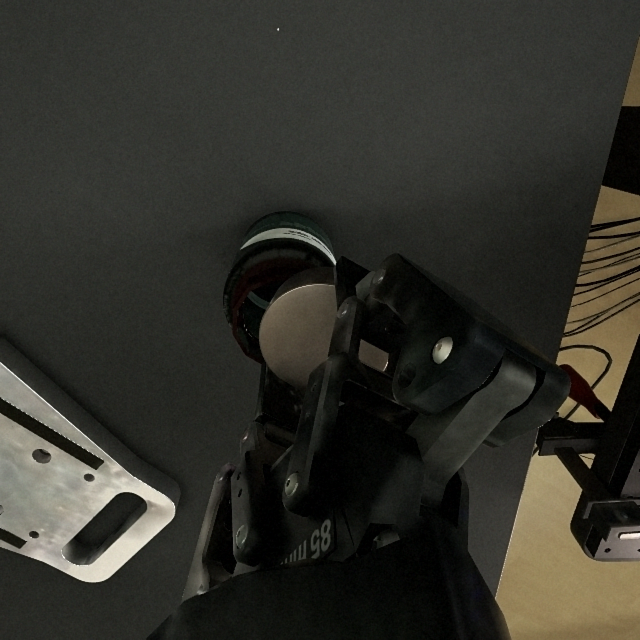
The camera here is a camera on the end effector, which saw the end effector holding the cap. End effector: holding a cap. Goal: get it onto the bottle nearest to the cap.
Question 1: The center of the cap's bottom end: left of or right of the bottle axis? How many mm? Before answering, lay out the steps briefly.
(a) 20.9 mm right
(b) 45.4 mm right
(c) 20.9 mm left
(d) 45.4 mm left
Leading end at (329, 324), bottle at (283, 325)
Gap along the axis ≈ 12.3 mm
Pushed straight on, it lands at (327, 313)
Its miss has a component of 44.7 px right
Scale that way ≈ 2.14 px/mm
Offset = 44.7 / 2.14 = 20.9 mm
Answer: a
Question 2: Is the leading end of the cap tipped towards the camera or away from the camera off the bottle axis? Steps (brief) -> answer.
If it were straight, the cap would be seen about 25° from end-on
It's seen about 29° from end-on
Its tail end leans 29 - 25 = 4° away from the camera, so its leading end points towards the camera
Answer: towards
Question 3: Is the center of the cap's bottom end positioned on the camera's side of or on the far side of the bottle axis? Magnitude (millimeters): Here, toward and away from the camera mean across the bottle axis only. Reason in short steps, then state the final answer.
Leading end at (329, 324), bottle at (283, 325)
Gap along the axis ≈ 12.3 mm
Pushed straight on, it lands at (327, 313)
Its miss has a component of 9.4 px towards the camera
Scale that way ≈ 1.96 px/mm
Offset = 9.4 / 1.96 = 4.8 mm
Answer: camera's side, 4.8 mm
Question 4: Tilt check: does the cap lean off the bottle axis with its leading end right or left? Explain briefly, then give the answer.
Leading end at (329, 324)
10 mm back along its center line: (326, 335)
If it were straight, that would be at (330, 333)
The difference has a component of 4.5 px left
At about 2.36 px/mm, that's 4.5 / 2.36 = 1.9 mm
Its tail end leans asin(1.9 / 10) = 11° that way, so its leading end points right
Answer: right
